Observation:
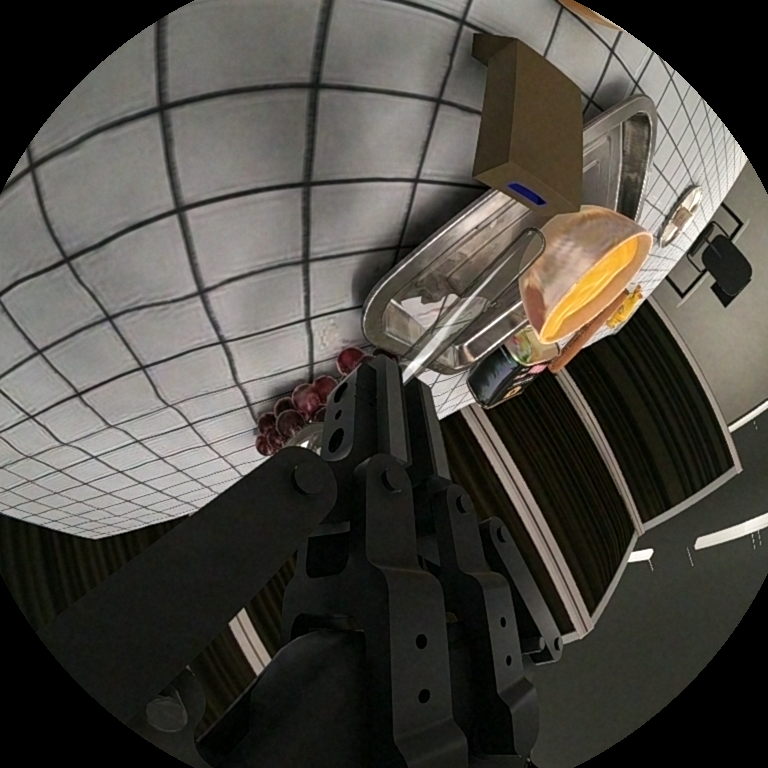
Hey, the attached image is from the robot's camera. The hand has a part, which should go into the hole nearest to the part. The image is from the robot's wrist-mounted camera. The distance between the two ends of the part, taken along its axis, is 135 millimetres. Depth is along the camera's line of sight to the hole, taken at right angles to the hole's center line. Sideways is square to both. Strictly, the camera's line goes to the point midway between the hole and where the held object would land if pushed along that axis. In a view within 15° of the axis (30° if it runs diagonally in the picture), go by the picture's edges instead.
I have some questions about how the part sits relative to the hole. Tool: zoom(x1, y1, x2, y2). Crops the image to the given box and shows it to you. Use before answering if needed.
zoom(430, 170, 640, 380)
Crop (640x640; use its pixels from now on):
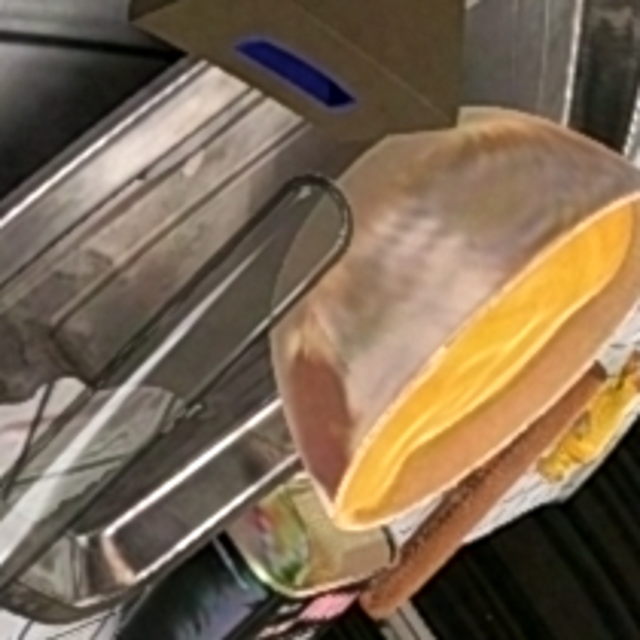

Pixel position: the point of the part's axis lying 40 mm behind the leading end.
(66, 473)

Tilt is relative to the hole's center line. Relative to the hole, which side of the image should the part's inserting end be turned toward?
Left

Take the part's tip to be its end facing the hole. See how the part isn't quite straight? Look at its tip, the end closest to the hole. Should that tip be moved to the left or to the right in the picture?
Left

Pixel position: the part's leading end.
(343, 192)

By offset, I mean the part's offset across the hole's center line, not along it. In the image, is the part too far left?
No

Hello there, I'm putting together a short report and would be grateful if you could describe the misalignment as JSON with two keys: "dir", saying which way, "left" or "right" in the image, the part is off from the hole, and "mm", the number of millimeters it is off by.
{"dir": "right", "mm": 5.7}

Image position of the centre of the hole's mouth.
(301, 74)

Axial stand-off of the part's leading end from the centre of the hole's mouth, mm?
11.3 mm

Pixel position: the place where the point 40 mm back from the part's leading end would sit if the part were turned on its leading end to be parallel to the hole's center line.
(257, 590)

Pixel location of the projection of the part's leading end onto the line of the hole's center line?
(286, 174)

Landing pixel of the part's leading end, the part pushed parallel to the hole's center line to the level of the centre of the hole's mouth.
(356, 92)

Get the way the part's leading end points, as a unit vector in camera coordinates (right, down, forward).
[0.64, -0.65, -0.40]

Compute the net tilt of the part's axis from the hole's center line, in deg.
32 degrees
